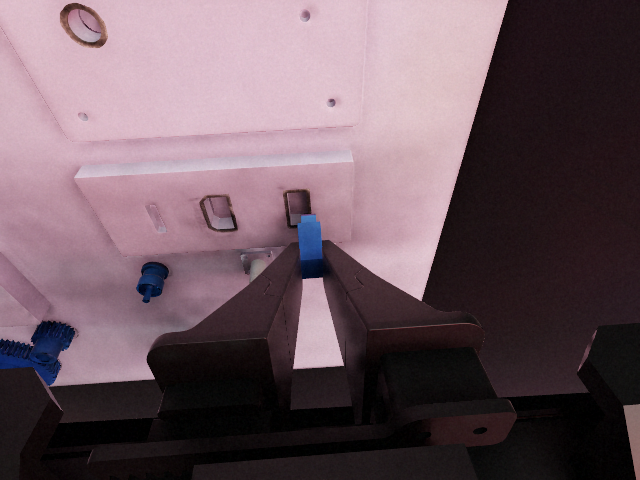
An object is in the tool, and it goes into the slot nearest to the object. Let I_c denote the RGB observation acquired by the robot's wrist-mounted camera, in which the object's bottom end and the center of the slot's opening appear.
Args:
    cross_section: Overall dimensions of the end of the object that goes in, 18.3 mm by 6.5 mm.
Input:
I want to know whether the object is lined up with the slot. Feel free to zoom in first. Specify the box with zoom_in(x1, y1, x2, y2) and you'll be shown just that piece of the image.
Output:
zoom_in(210, 150, 380, 320)
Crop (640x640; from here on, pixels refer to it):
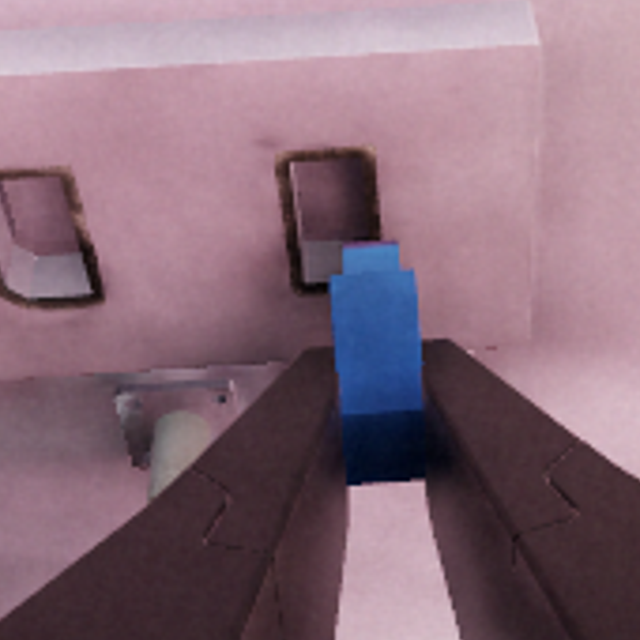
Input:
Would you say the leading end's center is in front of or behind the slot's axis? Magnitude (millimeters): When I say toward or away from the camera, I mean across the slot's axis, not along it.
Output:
behind, 3 mm
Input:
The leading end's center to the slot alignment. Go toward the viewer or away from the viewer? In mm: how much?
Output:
toward, 3 mm
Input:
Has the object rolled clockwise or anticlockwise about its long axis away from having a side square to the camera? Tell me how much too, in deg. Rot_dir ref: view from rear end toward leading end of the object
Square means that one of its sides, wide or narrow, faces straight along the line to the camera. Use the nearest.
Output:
anticlockwise, 0.3 degrees
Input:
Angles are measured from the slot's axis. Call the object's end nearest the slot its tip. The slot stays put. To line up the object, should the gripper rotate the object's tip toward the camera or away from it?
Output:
Rotate the tip 11.0° toward the camera.
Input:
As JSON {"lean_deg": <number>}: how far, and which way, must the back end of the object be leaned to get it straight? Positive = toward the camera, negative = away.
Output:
{"lean_deg": -11.0}
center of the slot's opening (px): (332,225)
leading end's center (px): (375,306)
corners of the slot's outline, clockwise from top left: (288,161), (363,157), (372,283), (303,287)
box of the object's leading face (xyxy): [342, 239, 405, 369]
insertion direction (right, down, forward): [-0.06, -0.72, 0.69]
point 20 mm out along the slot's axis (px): (335,342)
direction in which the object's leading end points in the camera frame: [-0.06, -0.58, 0.81]
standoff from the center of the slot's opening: 12 mm
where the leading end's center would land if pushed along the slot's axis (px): (371,240)
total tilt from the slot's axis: 11.0 degrees
